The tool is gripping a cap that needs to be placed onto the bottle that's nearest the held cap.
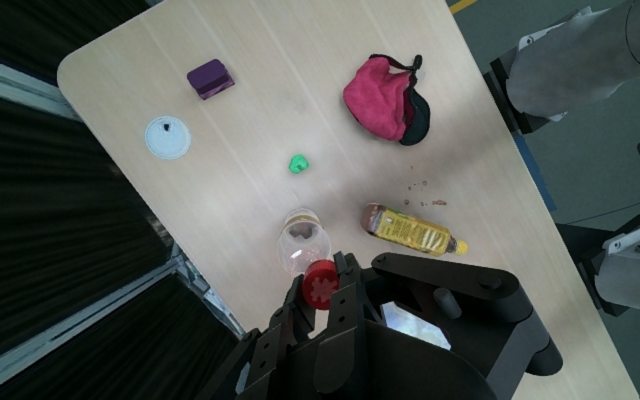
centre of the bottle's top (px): [306, 274]
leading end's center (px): [324, 278]
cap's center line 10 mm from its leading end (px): [324, 285]
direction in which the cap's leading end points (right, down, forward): [0.02, -0.07, 1.00]
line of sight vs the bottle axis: 25°
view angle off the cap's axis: 26°
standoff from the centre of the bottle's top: 14.0 mm
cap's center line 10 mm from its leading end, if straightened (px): [325, 285]
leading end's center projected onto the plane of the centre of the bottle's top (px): [321, 270]

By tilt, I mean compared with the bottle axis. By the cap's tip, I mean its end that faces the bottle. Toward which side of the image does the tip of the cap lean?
Right

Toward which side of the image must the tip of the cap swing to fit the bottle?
Left
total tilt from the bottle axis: 7°
